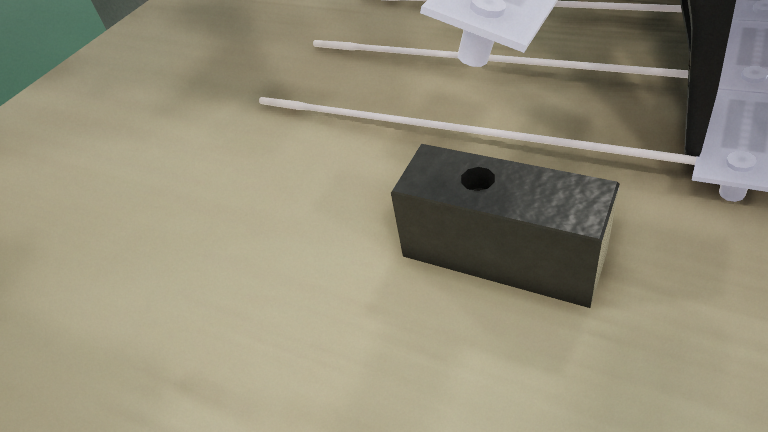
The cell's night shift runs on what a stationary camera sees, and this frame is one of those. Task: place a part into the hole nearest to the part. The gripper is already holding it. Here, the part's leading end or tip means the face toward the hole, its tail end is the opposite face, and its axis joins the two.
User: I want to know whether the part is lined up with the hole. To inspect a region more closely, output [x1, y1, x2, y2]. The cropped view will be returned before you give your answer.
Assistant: [370, 0, 700, 330]
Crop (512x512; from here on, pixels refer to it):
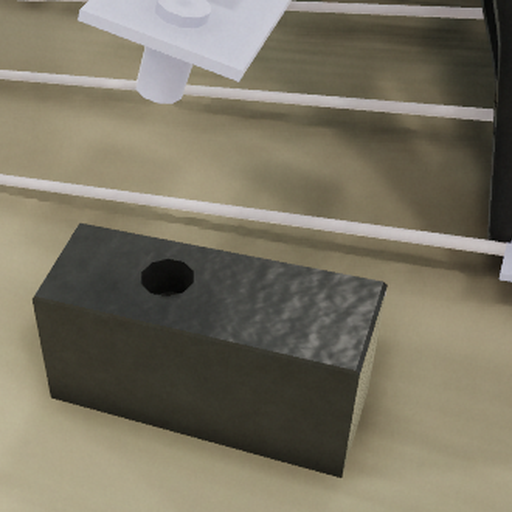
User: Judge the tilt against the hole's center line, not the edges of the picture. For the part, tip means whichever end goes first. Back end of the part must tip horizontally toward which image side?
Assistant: Left
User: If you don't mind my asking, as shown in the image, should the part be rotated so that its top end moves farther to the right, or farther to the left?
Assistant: Its top end should move 16.6° farther to the left.
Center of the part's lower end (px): [158, 89]
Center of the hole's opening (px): [167, 277]
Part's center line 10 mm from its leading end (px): [179, 17]
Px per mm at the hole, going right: 6.6
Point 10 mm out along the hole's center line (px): [164, 227]
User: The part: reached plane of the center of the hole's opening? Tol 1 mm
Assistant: No
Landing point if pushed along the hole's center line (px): [167, 278]
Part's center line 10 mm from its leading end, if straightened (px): [155, 17]
